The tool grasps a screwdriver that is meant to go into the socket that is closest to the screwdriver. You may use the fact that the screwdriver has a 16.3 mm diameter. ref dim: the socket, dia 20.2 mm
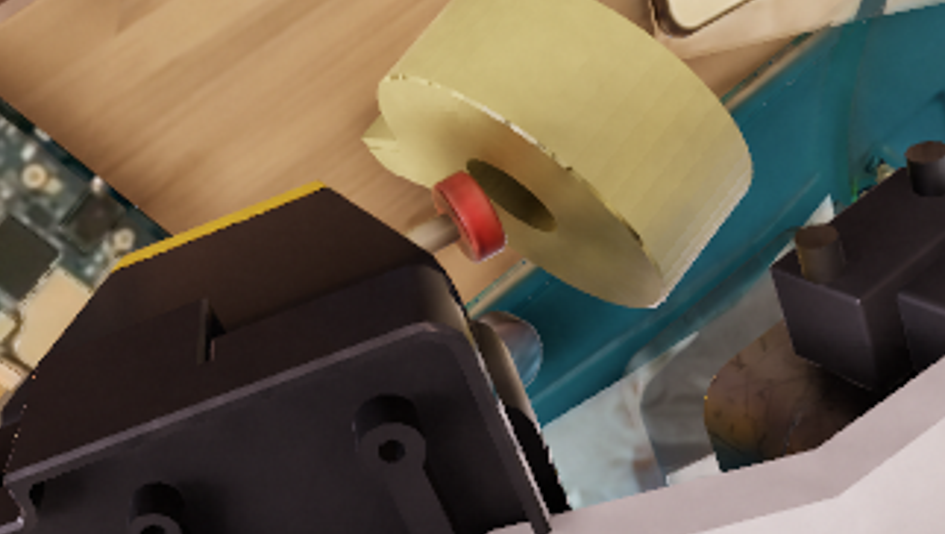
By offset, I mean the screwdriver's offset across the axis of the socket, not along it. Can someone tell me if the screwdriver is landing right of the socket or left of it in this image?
It's landing left of it.

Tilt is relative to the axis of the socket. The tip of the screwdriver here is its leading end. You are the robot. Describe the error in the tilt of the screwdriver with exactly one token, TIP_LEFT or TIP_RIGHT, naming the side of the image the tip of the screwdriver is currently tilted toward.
TIP_RIGHT

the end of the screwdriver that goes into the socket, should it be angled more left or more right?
left
